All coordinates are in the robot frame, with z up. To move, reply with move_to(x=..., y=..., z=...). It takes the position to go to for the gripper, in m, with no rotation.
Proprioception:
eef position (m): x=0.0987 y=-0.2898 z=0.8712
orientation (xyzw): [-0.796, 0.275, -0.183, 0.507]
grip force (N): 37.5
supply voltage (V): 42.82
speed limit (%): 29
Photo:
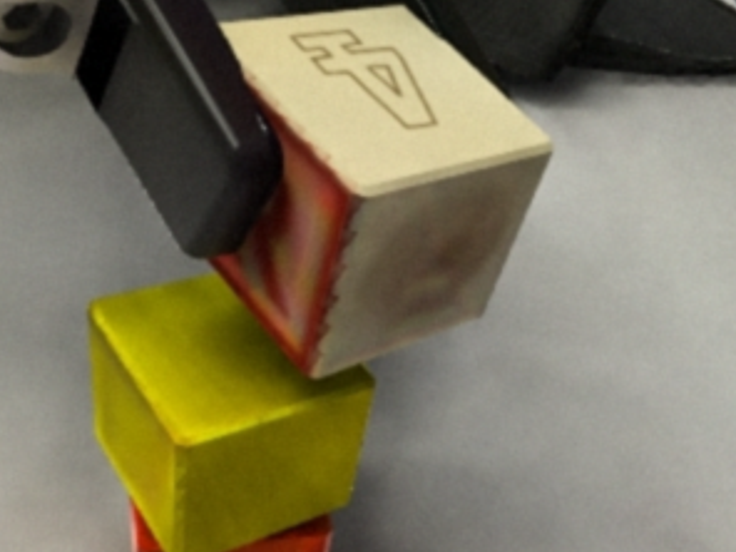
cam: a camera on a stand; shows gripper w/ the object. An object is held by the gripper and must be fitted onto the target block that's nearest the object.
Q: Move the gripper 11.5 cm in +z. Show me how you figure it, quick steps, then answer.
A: Now at x=0.0987 y=-0.2898 z=0.8712
Move by x=0.0000 y=0.0000 z=0.1150
x: 0.0987 + 0.0000 = 0.0987
y: -0.2898 + 0.0000 = -0.2898
z: 0.8712 + 0.1150 = 0.9862
Answer: move_to(x=0.0987, y=-0.2898, z=0.9862)
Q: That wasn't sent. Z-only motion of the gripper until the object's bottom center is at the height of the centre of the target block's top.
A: move_to(x=0.0987, y=-0.2898, z=0.8570)
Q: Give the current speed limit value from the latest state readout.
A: 29%
